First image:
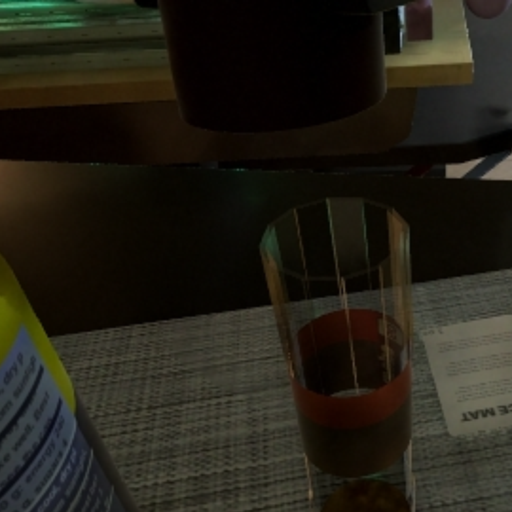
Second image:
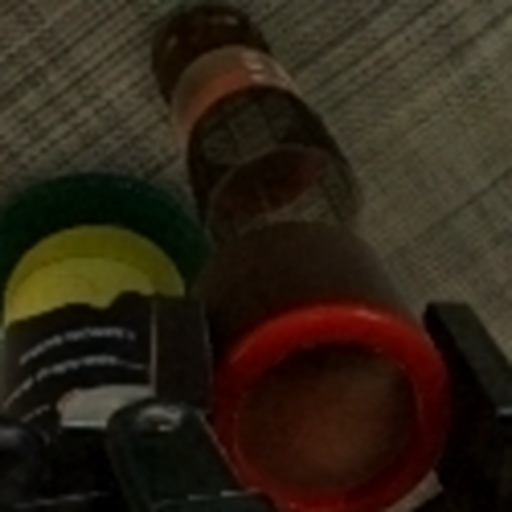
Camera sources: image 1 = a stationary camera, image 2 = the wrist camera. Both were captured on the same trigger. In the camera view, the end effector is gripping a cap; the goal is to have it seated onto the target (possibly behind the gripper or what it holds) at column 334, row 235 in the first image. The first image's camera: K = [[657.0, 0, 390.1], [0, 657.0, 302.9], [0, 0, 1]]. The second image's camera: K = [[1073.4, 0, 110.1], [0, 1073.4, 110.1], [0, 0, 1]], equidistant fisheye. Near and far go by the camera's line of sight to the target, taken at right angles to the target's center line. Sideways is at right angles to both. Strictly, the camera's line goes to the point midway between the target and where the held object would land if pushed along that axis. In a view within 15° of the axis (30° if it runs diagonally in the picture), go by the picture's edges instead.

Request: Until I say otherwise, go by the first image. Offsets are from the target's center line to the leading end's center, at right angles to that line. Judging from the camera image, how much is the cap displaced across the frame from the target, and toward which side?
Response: 5.8 mm toward the left
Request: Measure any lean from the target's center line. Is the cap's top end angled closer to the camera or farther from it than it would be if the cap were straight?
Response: It's angled farther from the camera.
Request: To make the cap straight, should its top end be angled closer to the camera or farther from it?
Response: It should be angled closer to the camera.
